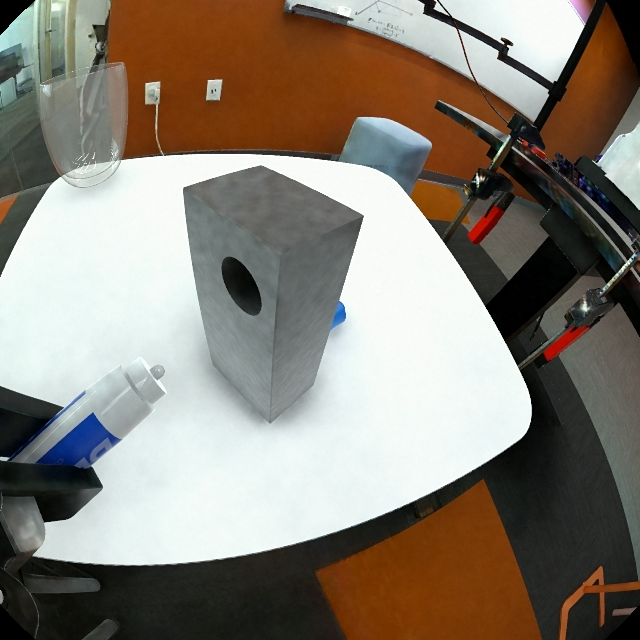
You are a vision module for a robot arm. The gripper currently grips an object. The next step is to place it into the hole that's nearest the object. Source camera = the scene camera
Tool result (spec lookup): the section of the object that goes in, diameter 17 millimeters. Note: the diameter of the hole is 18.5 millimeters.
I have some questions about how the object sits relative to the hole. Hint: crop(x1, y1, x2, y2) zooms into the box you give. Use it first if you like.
crop(0, 230, 320, 550)
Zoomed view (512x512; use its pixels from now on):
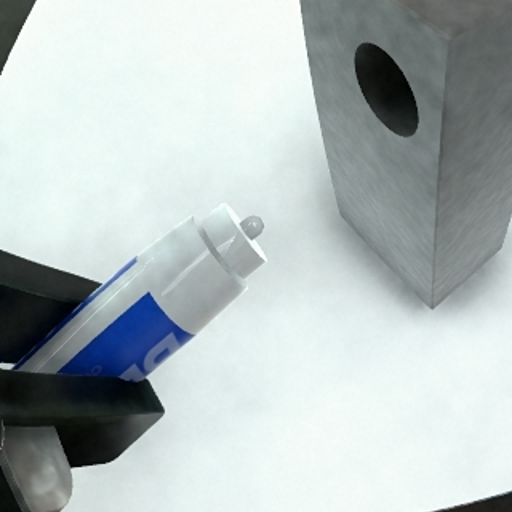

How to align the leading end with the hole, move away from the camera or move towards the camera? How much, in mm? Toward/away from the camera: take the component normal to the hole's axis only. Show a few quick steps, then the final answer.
Leading end at (261, 219), hole at (384, 91)
Gap along the axis ≈ 28.9 mm
Pushed straight in, it lands at (387, 136)
Its miss has a component of 19.8 px away from the camera
Scale that way ≈ 2.23 px/mm
Offset = 19.8 / 2.23 = 8.9 mm
=> 8.9 mm towards

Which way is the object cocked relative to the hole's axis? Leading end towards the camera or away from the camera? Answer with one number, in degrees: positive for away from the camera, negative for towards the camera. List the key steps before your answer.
Leading end at (261, 219)
30 mm back along its center line: (138, 319)
If it were straight, that would be at (127, 315)
The difference has a component of 5.8 px away from the camera
At about 1.39 px/mm, that's 5.8 / 1.39 = 4.2 mm
Its rear end leans asin(4.2 / 30) = 8° that way, so its leading end points towards the camera
=> -8

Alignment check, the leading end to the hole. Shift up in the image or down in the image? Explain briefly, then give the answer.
Leading end at (261, 219), hole at (384, 91)
Gap along the axis ≈ 28.9 mm
Pushed straight in, it lands at (387, 136)
Its miss has a component of 40.7 px down in the image
Scale that way ≈ 5.42 px/mm
Offset = 40.7 / 5.42 = 7.5 mm
=> Up

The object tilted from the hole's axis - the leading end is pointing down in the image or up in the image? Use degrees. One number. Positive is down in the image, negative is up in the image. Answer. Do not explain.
-3

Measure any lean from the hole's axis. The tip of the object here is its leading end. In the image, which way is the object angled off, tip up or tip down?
Tip up

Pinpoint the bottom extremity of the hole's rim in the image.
(410, 136)

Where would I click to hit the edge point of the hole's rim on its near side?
(404, 76)

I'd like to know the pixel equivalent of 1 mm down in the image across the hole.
5.7

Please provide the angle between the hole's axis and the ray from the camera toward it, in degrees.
64

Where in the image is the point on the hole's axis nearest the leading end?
(241, 177)
